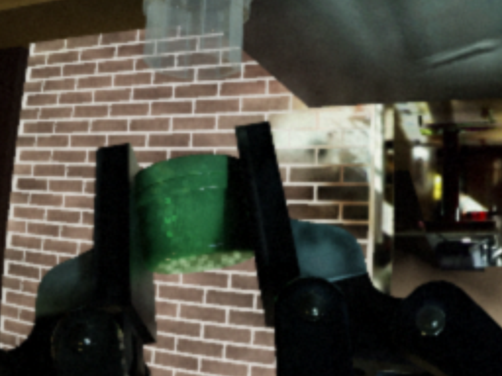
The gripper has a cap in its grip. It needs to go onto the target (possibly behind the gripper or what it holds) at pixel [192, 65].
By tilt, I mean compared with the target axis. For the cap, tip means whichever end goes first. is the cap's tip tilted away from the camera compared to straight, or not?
yes
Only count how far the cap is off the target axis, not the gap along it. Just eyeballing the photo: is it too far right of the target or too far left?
It's too far right.
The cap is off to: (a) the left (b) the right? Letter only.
b
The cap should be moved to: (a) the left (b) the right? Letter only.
a
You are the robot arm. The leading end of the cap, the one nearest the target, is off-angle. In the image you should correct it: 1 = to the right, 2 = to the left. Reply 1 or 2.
1
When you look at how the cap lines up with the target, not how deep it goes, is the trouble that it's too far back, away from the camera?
Yes
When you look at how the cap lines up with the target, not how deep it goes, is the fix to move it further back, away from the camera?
No
